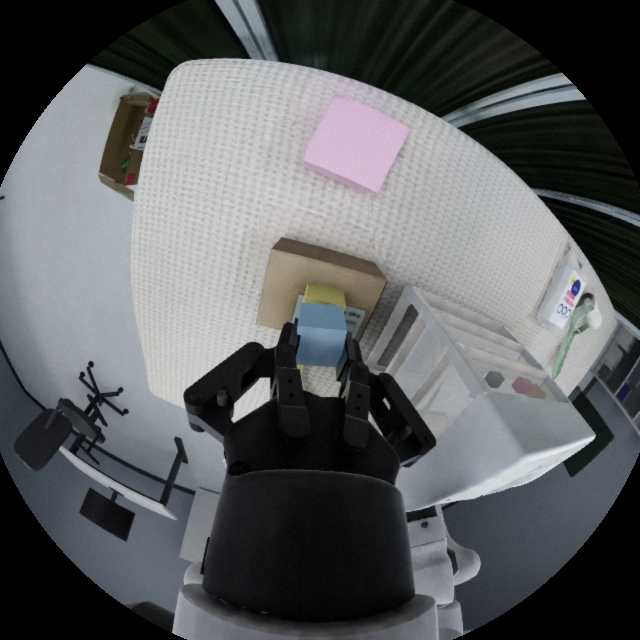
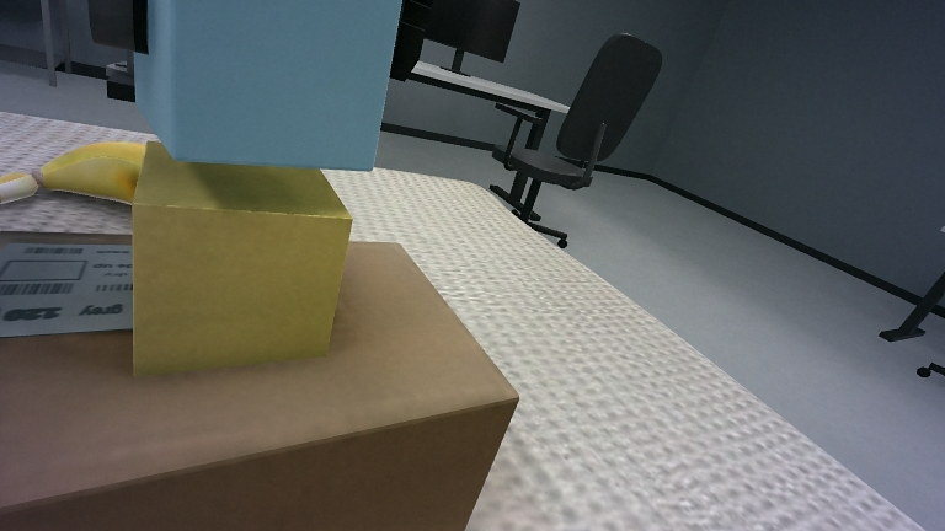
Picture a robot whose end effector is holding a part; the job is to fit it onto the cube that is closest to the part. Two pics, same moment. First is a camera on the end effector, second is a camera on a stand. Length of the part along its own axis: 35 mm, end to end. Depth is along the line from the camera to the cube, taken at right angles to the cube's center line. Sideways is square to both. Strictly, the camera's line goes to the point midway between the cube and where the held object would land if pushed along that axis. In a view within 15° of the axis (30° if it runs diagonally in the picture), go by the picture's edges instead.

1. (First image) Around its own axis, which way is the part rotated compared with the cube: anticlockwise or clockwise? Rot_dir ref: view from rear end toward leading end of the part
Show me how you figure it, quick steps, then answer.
Across its leading end, its midline runs from x=299, y=320 to x=339, y=323
Matched to the cube, that would run from x=300, y=317 to x=339, y=326
So it's rolled about 11° anticlockwise
=> anticlockwise
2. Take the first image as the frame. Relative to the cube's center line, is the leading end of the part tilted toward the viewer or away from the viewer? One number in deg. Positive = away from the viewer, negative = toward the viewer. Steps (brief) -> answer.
Leading end at x=319, y=322
30 mm back along its center line: x=319, y=344
If it were straight, that would be at x=319, y=343
The difference has a component of 0.8 px away from the viewer
At about 1.12 px/mm, that's 0.8 / 1.12 = 0.7 mm
Its rear end leans asin(0.7 / 30) = 1° that way, so its leading end points toward the viewer
=> -1
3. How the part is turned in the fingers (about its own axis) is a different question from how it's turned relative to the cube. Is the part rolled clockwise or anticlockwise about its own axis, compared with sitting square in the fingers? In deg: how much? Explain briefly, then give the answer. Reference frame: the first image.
Across its leading end, its midline runs from x=299, y=320 to x=339, y=323
Square in the fingers, that would run from x=300, y=317 to x=339, y=326
So it's rolled about 11° anticlockwise
=> anticlockwise, 11 degrees
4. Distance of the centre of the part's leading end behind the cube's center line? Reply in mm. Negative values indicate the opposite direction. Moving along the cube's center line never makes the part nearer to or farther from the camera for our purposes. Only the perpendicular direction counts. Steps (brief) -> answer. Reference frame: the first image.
The first image: leading end at x=319, y=322, cube at x=320, y=319
The second image: leading end at x=255, y=140, cube at x=246, y=177
Let g be the gap along the axis, d the offset away from the first image's camera, and s the offset to the right in the first image
s ≈ -0.3 mm
In the first image it looks 2.3 mm out along the axis: 0.5 g + 0.86 d = 2.3
In the second image it looks 7.4 mm out along the axis: 0.94 g + 0.3 d - 0.13 s = 7.4
Solving: g = 8.6 mm, d = -2.3 mm
=> -2.3
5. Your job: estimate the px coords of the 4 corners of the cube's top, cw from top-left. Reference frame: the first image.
x=305, y=296, x=346, y=307, x=333, y=340, x=295, y=330
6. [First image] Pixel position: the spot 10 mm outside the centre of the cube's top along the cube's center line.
x=320, y=325
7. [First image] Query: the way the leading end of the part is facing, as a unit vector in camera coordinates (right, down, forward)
[0.00, -0.52, 0.85]
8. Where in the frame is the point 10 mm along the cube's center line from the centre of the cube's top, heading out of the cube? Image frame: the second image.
x=249, y=128
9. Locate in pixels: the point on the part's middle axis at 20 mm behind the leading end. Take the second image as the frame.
x=262, y=28
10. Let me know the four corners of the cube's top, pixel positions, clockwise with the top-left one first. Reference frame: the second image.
x=145, y=139, x=316, y=161, x=354, y=218, x=130, y=203
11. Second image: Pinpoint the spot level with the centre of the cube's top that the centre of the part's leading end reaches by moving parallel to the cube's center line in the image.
x=252, y=181
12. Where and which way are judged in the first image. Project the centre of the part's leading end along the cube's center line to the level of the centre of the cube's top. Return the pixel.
x=319, y=317
